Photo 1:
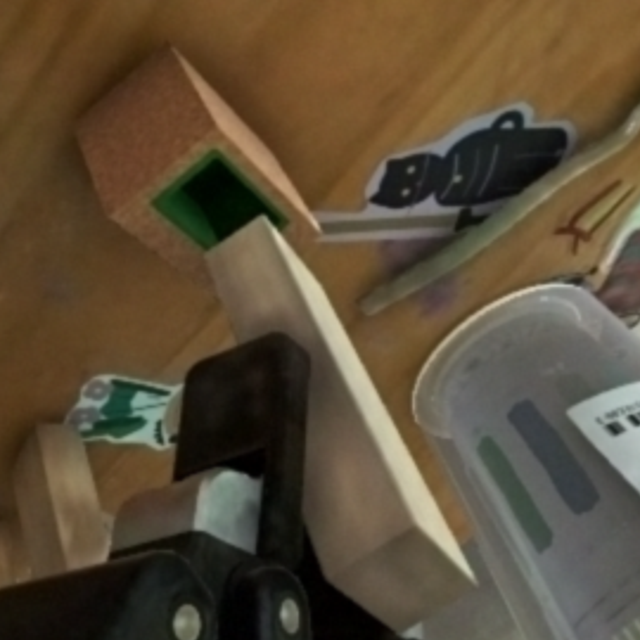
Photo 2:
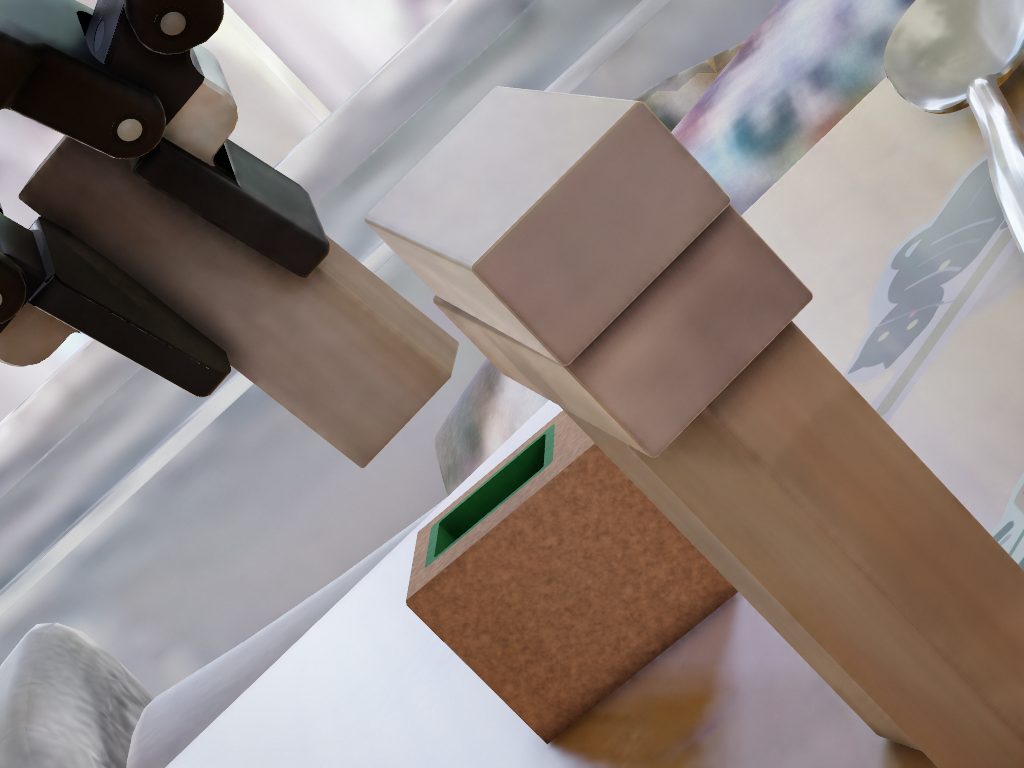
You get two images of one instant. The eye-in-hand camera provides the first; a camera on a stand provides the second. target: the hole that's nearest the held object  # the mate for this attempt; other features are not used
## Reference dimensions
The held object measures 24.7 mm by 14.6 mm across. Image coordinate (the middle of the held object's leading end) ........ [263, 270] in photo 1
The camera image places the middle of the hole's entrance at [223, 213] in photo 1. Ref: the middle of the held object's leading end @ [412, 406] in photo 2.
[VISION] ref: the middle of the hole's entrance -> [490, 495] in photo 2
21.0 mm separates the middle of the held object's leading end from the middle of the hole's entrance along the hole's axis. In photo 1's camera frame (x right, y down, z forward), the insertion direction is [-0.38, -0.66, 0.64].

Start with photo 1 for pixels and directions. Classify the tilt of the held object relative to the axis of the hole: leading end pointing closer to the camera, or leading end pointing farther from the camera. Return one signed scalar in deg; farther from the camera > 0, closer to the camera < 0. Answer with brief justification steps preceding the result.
Leading end at [263, 270]
50 mm back along its center line: [346, 450]
If it were straight, that would be at [366, 460]
The difference has a component of 16.8 px closer to the camera
At about 3.08 px/mm, that's 16.8 / 3.08 = 5.5 mm
Its rear end leans asin(5.5 / 50) = 6° that way, so its leading end points farther from the camera
Answer: 6
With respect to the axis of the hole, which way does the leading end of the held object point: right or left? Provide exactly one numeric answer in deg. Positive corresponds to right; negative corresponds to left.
3
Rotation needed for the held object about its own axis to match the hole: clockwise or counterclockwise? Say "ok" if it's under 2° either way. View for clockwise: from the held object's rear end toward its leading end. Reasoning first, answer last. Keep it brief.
Across its leading end, its midline runs from [234, 289] to [293, 250]
Matched to the hole, that would run from [236, 291] to [291, 248]
So it's rolled about 5° clockwise
Answer: Counterclockwise
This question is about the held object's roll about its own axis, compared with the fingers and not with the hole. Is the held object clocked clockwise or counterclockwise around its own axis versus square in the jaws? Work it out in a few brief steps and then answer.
Across its leading end, its midline runs from [234, 289] to [293, 250]
Square in the fingers, that would run from [236, 291] to [291, 248]
So it's rolled about 6° clockwise
Answer: Clockwise
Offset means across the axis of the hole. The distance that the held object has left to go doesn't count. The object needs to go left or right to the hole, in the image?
Left
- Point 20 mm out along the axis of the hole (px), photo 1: [253, 270]
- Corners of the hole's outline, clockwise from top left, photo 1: [159, 204], [216, 156], [282, 221], [229, 263]
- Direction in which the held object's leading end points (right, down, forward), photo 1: [-0.30, -0.62, 0.73]
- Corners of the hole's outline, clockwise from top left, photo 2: [439, 522], [545, 432], [543, 466], [433, 558]
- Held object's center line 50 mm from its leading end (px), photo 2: [187, 226]
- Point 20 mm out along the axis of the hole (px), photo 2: [412, 416]
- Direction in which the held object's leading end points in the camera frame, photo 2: [0.76, 0.62, 0.22]
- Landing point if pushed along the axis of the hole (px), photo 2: [493, 489]
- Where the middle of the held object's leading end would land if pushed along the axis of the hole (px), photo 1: [231, 209]
